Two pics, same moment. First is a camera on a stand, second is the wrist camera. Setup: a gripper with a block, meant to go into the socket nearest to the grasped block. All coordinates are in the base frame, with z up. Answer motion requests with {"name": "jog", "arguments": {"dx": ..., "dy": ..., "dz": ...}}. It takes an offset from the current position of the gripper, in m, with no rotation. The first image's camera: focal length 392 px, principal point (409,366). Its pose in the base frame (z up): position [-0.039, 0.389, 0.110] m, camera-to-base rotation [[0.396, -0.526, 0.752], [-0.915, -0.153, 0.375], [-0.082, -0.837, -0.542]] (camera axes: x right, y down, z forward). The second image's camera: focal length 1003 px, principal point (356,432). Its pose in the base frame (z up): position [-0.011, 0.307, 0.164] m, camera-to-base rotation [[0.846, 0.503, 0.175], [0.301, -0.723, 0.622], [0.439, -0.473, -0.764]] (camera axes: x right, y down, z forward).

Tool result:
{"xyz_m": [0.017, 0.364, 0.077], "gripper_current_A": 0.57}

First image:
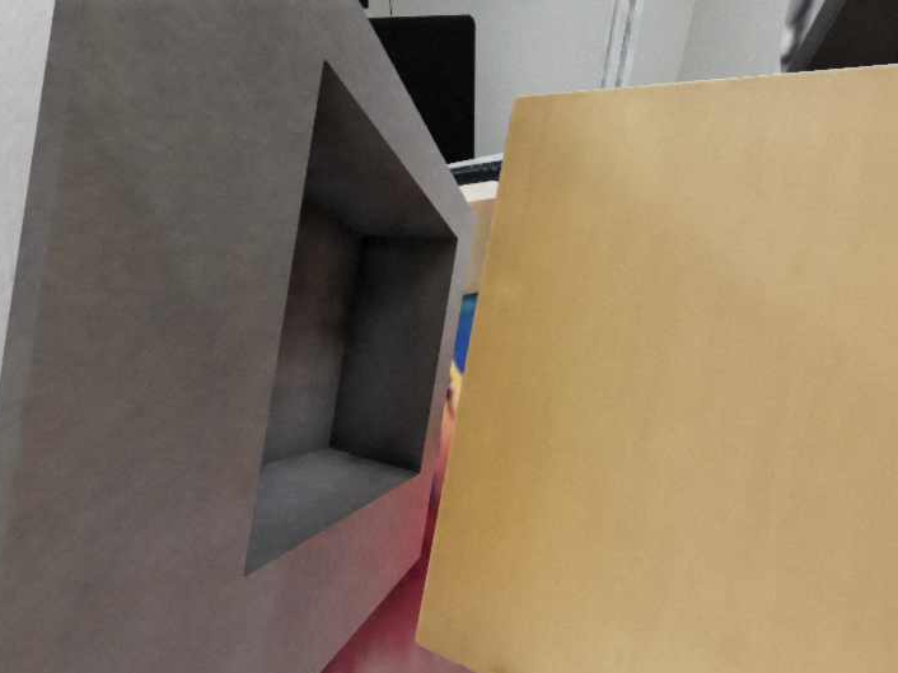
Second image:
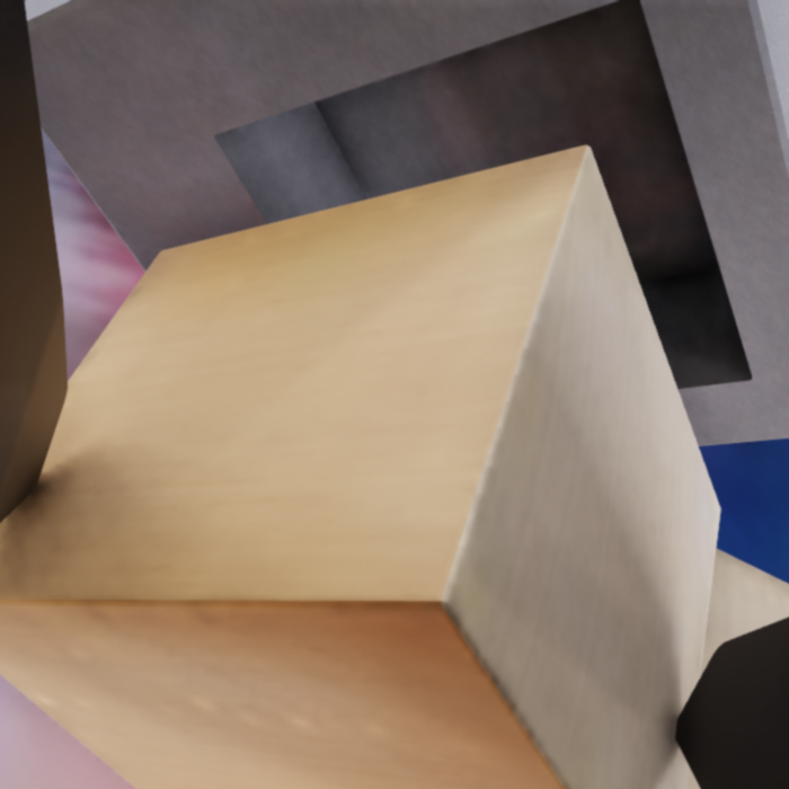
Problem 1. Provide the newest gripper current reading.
0.57 A
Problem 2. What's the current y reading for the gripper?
0.364
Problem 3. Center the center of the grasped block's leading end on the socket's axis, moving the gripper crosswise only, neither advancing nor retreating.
{"name": "jog", "arguments": {"dx": -0.002, "dy": 0.000, "dz": 0.004}}
